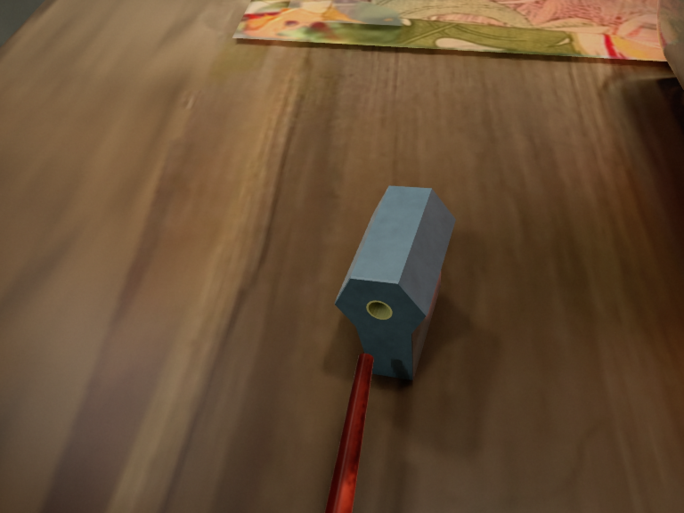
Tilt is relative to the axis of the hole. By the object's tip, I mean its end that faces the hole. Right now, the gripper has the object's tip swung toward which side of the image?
Left
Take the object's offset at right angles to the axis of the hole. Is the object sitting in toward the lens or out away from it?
out
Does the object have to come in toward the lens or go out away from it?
in
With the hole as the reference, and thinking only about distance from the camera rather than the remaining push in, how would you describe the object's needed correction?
Closer to the camera
